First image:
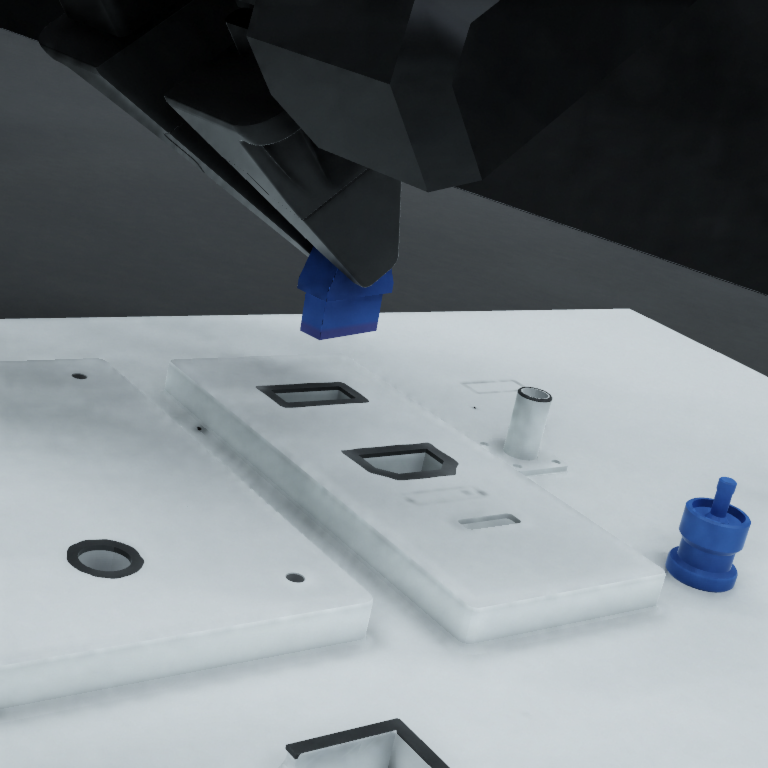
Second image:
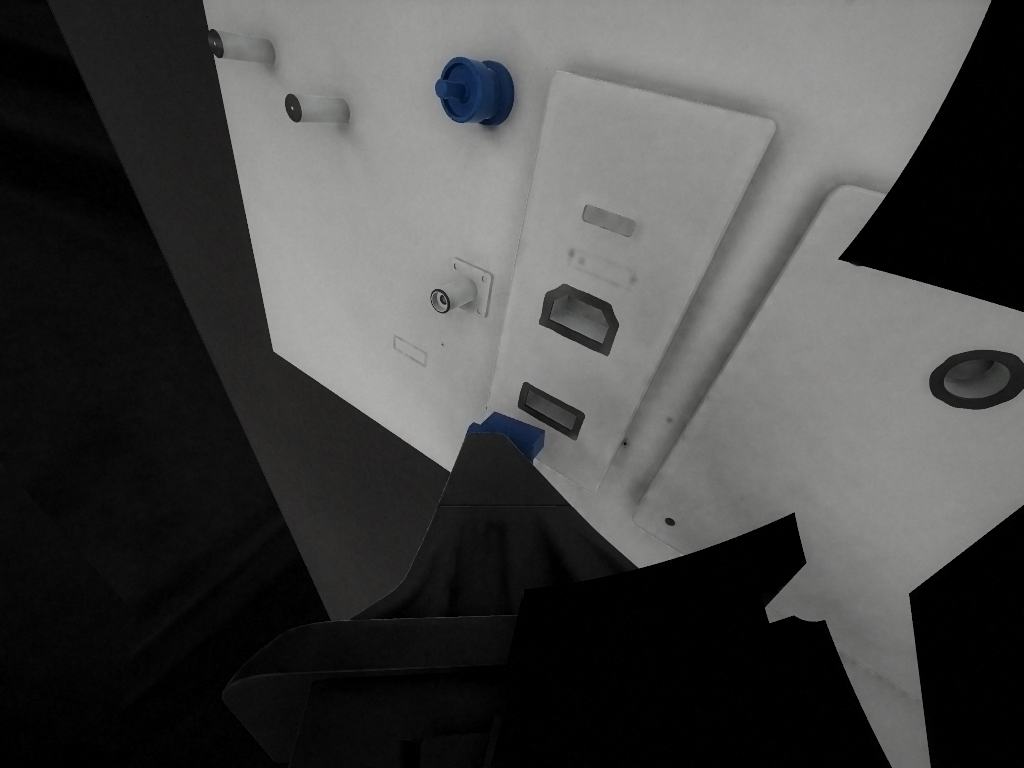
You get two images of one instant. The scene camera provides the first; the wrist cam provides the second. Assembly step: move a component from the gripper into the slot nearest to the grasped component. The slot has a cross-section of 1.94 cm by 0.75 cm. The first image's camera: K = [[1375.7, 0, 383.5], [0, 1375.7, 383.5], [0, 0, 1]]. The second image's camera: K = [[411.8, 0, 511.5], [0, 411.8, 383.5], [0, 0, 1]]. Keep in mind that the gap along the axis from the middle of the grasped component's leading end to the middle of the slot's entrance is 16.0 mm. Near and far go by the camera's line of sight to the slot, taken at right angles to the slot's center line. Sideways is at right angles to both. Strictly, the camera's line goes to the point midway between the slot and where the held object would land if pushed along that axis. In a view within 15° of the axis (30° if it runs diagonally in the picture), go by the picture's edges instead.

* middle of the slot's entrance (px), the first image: (313, 394)
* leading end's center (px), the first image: (338, 330)
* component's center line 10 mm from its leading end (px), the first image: (345, 289)
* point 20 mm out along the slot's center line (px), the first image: (329, 313)
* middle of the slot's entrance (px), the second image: (549, 410)
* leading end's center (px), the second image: (518, 428)
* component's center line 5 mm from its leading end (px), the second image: (510, 437)
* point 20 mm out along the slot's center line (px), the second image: (519, 441)
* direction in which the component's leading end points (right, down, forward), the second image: [0.51, -0.45, 0.73]
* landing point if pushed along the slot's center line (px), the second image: (543, 405)
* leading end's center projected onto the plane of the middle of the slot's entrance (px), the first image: (325, 395)
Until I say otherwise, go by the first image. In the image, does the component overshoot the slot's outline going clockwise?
No.
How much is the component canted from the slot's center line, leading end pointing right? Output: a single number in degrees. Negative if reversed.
2
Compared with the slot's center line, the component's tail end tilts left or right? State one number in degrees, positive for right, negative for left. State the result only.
-2
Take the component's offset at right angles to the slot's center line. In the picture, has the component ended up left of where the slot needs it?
No
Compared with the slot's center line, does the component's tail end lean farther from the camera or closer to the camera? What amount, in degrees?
closer, 1 deg
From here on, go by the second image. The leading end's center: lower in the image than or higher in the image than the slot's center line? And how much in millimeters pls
higher, 2.9 mm
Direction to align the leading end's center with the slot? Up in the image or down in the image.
down
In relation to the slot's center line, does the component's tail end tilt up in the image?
no
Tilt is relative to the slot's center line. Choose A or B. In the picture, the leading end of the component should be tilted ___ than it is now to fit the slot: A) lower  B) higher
A
